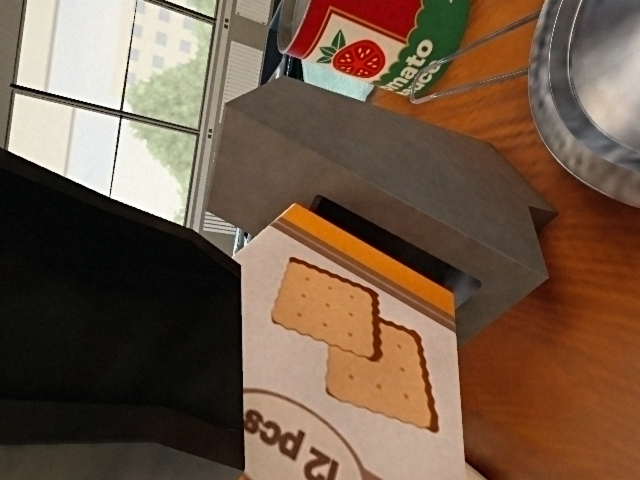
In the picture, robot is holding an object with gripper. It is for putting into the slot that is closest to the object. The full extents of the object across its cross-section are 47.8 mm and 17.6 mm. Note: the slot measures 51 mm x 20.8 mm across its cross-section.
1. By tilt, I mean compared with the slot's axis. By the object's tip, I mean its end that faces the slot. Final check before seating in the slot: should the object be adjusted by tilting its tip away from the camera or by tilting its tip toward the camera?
It should be adjusted by tilting its tip 10.5° toward the camera.
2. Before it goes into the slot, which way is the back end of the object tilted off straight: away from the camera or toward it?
The back end is tilted 10.5° toward the camera.
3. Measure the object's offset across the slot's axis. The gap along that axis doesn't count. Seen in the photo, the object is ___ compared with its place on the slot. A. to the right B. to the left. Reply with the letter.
B
